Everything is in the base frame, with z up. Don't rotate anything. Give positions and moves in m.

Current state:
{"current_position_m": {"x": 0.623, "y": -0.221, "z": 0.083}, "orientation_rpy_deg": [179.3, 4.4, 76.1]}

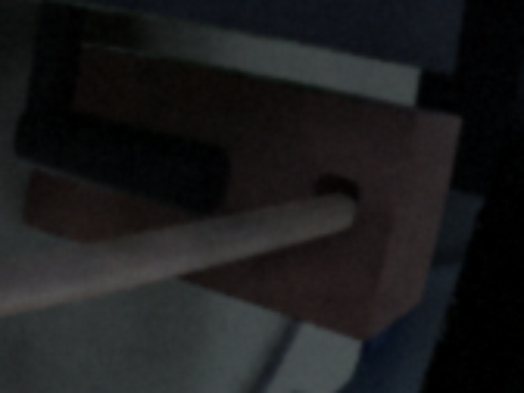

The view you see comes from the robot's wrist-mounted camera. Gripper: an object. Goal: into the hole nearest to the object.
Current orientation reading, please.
[179.3, 4.4, 76.1]
